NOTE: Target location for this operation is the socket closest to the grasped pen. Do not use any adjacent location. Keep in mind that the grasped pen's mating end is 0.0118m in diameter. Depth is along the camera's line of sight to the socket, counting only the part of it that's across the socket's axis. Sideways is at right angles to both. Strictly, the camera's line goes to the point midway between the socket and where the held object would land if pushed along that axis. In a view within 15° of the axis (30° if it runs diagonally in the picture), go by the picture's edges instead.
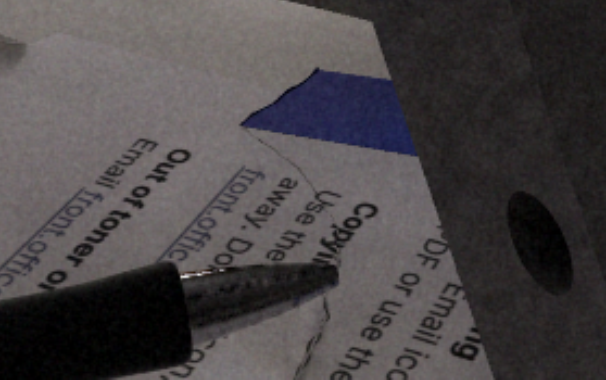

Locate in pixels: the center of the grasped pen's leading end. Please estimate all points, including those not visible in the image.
x=336, y=274

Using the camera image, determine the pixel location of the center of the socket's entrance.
x=539, y=243

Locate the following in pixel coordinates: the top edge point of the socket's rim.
x=515, y=192

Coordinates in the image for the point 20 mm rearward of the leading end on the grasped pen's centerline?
x=164, y=314

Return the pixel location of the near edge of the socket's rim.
x=562, y=233

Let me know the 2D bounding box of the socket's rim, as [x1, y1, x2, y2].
[507, 190, 572, 296]

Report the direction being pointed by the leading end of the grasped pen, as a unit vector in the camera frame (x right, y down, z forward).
[0.94, -0.15, 0.32]

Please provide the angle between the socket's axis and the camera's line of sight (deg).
64

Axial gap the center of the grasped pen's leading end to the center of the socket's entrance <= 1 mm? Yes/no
no

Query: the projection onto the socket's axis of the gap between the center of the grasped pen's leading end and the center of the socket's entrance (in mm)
28

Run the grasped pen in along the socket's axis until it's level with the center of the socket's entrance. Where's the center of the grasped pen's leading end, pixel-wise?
x=531, y=184

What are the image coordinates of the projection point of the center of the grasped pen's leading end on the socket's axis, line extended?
x=348, y=336

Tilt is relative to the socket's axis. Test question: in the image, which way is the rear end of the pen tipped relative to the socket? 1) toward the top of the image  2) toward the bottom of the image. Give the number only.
1

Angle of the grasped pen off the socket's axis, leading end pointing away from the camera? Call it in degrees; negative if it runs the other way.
-8

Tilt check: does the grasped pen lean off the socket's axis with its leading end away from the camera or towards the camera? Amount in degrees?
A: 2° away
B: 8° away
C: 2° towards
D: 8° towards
D

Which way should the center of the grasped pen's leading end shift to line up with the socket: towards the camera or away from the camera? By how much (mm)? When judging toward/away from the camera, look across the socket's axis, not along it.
5 mm away

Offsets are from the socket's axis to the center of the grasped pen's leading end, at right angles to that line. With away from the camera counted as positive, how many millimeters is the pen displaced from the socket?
-5 mm
